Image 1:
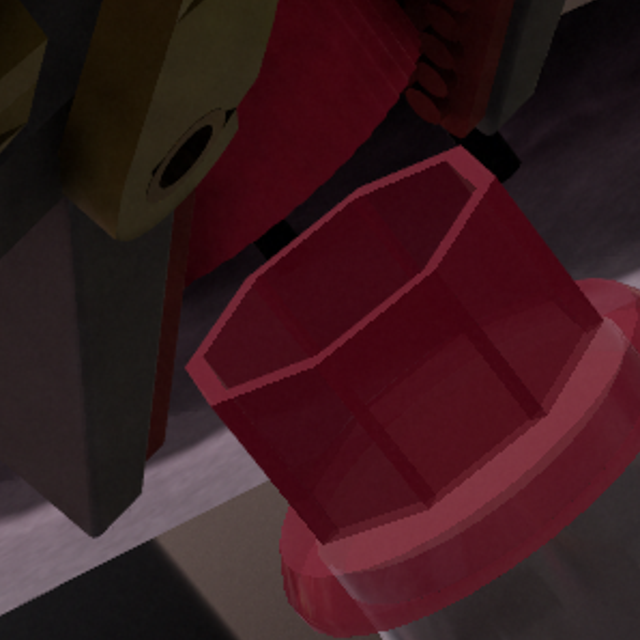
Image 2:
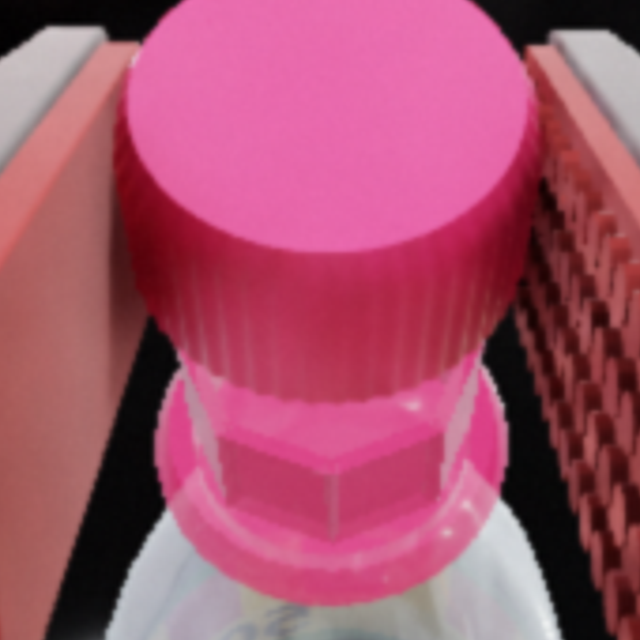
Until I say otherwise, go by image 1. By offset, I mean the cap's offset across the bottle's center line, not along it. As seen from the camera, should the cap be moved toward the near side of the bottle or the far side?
near
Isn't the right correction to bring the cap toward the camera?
Yes
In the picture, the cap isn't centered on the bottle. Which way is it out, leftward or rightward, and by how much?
Leftward, 1.5 mm
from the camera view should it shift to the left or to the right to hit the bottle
to the right
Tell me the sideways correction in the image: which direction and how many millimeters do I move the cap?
Right, 1.5 mm
